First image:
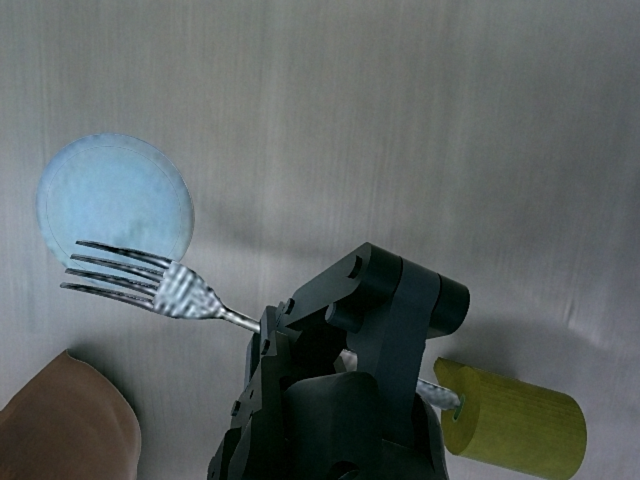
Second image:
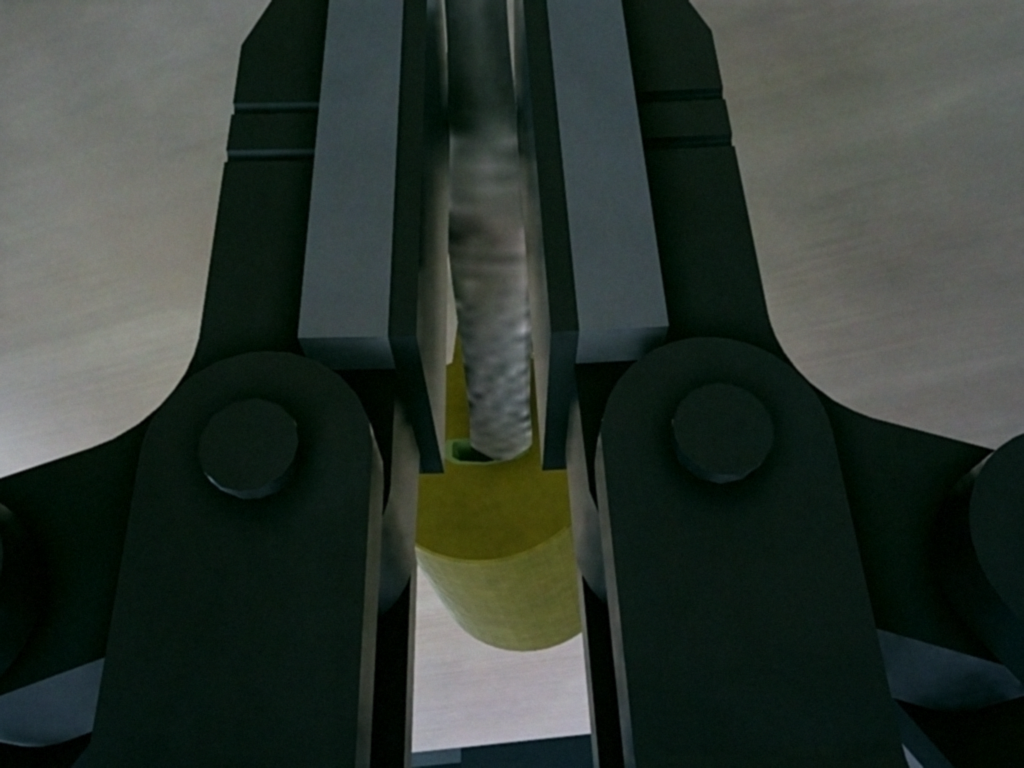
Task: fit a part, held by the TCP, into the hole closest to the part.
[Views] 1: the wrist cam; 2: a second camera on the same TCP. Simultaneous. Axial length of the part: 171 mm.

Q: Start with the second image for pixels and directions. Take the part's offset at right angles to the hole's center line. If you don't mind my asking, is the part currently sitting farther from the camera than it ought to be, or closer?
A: closer
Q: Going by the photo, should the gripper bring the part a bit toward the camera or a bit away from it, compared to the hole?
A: A bit away from the camera, 3.2 mm.
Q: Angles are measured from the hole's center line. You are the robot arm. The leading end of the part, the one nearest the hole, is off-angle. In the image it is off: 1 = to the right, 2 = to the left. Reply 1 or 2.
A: 2
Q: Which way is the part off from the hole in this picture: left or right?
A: right
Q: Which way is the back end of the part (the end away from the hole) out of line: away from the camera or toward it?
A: Toward it
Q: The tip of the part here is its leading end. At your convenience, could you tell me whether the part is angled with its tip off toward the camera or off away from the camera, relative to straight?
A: Away
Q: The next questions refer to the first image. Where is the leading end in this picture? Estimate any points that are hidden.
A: (458, 404)
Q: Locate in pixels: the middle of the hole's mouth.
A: (459, 408)
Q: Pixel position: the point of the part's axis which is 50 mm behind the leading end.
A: (359, 366)
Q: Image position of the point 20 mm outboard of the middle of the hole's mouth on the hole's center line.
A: (417, 397)
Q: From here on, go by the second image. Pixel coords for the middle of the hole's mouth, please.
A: (486, 450)
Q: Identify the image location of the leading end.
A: (502, 455)
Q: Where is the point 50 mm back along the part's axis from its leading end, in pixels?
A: (493, 284)
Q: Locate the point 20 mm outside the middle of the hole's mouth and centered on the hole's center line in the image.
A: (462, 388)
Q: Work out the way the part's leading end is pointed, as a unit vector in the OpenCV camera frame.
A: [0.01, 0.47, 0.89]
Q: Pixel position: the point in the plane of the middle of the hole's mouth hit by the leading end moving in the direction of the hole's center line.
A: (504, 462)
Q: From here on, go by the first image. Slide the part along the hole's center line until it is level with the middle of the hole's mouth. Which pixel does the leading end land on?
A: (463, 406)
